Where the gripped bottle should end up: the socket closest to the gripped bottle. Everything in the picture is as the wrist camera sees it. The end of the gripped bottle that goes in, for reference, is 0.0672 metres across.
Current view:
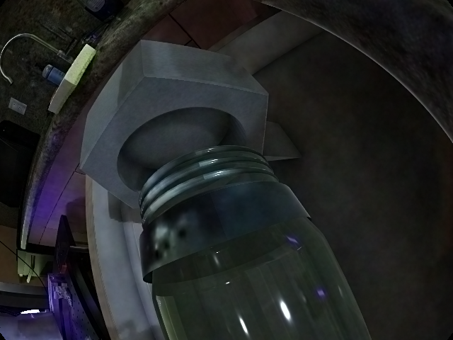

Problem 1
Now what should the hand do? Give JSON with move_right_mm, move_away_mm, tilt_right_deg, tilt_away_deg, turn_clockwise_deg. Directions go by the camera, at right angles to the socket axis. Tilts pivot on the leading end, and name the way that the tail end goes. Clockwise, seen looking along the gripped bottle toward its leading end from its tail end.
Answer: {"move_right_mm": -5.0, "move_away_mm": -1.0, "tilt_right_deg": 1, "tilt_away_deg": 4, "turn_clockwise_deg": 0}
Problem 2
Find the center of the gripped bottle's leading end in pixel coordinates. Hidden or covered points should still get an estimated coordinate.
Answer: (206, 193)
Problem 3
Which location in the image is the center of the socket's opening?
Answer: (184, 162)
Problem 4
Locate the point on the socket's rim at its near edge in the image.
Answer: (166, 112)
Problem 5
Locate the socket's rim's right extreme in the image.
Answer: (246, 141)
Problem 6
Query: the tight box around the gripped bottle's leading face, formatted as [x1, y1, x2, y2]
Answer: [138, 144, 267, 223]
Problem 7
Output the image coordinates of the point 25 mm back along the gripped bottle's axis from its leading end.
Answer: (225, 243)
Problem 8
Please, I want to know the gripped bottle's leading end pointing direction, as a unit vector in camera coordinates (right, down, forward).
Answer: [-0.34, -0.77, 0.55]
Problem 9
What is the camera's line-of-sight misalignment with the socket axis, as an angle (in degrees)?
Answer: 54
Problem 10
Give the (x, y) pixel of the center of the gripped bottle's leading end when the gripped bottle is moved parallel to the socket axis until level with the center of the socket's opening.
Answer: (194, 160)
